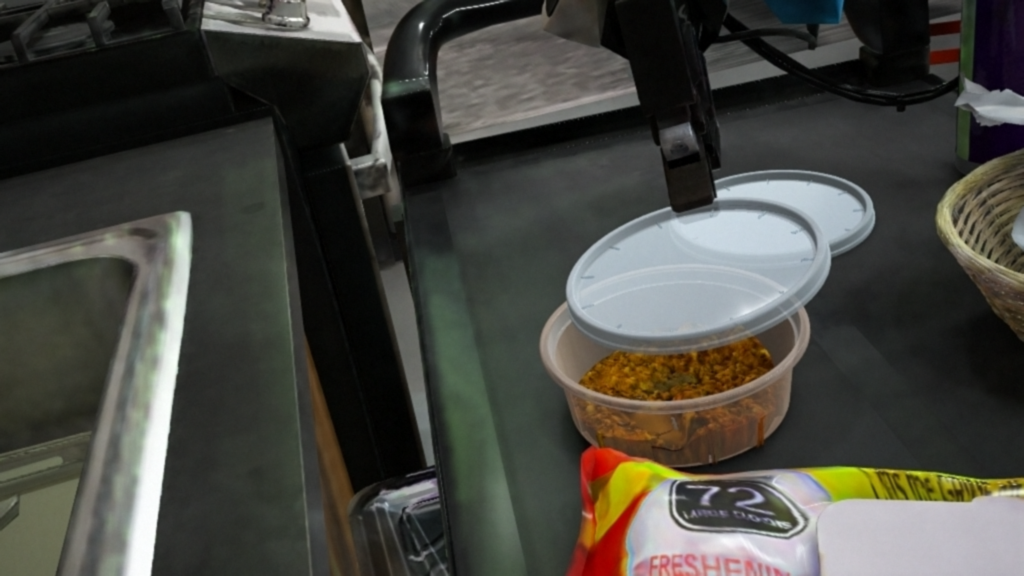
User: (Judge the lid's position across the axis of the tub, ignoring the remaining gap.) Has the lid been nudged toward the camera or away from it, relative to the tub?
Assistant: Away from it

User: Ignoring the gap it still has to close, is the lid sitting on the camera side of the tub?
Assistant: No

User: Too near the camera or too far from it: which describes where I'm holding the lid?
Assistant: Too far from it.

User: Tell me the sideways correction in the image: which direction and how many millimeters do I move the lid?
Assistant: Left, 12.9 mm

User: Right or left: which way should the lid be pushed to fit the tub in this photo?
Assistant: It should be pushed to the left.

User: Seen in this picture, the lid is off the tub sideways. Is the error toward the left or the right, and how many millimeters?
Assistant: Toward the right, 12.9 mm

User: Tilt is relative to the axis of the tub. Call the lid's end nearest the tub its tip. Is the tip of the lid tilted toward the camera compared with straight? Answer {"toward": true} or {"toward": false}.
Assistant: {"toward": false}

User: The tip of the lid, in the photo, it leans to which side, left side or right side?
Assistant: right

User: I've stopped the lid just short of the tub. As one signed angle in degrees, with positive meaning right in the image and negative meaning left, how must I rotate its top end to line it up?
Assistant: 7°
